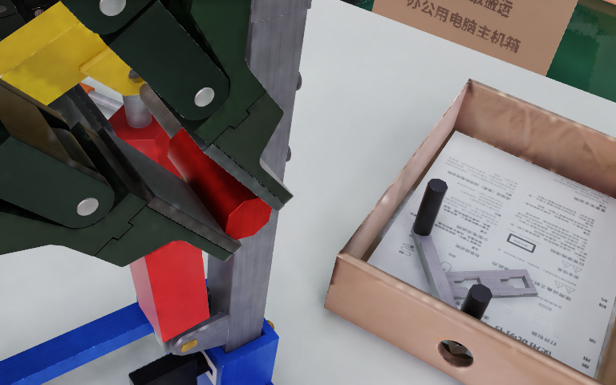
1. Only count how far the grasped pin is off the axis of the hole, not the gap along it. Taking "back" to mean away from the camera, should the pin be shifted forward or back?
back

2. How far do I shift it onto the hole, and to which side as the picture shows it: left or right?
1.2 mm to the right

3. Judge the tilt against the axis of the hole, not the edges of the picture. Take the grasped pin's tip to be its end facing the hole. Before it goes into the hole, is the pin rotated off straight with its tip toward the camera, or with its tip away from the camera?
It's rotated with its tip away from the camera.

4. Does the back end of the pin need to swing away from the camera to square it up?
Yes
